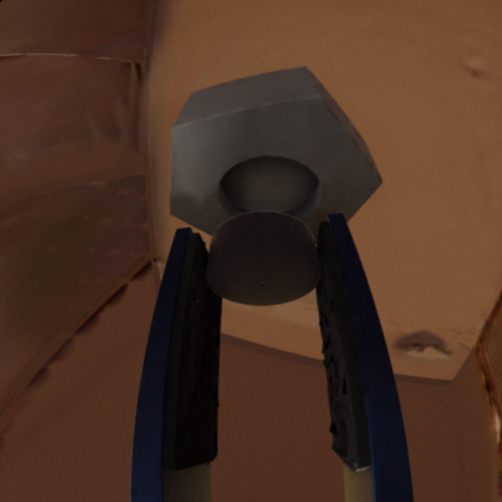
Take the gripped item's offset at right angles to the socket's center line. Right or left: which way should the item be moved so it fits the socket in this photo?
right
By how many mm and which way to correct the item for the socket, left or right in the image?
1.9 mm right
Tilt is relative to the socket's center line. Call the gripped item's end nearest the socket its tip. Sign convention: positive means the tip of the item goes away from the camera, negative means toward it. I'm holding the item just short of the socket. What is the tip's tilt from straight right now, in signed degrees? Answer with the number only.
5
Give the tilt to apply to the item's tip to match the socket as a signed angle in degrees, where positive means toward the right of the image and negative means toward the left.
+2°
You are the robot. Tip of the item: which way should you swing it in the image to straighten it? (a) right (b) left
a
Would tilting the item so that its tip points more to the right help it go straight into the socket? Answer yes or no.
yes
